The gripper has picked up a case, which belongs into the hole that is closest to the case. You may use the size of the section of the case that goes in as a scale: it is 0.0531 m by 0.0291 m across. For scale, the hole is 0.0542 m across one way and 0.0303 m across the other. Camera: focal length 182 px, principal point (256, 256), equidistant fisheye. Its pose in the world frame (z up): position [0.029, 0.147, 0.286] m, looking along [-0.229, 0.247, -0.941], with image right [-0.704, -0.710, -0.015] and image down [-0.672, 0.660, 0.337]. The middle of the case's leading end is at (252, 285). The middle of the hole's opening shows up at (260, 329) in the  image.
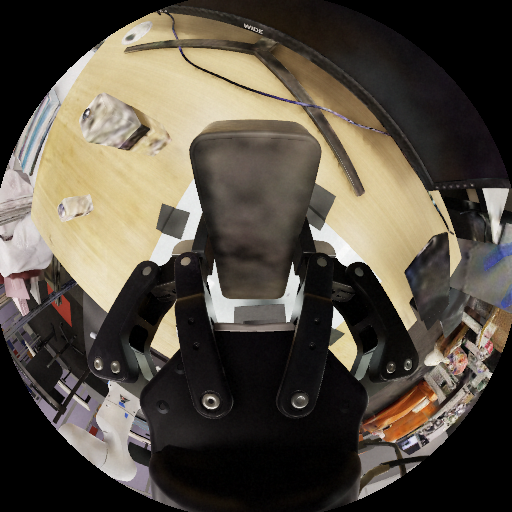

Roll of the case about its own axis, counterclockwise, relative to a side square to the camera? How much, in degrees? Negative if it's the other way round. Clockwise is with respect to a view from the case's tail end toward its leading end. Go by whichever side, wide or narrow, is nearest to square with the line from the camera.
0.4

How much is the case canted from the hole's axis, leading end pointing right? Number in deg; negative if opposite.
-5.0

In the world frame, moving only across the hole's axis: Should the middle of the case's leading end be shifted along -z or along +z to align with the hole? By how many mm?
-z, 0.8 mm

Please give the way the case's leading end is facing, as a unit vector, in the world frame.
[-0.59, 0.62, -0.51]

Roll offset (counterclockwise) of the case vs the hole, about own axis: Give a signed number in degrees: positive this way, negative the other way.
-1.0

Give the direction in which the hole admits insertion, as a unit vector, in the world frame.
[-0.66, 0.56, -0.50]

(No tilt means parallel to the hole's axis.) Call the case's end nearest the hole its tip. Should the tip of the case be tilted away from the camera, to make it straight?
No

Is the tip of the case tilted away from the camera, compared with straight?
Yes
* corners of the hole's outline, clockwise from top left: (243, 320), (277, 318), (279, 337), (243, 339)
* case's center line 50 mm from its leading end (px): (253, 247)
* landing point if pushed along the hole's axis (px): (260, 329)
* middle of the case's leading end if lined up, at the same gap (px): (253, 284)
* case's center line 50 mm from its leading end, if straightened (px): (246, 246)
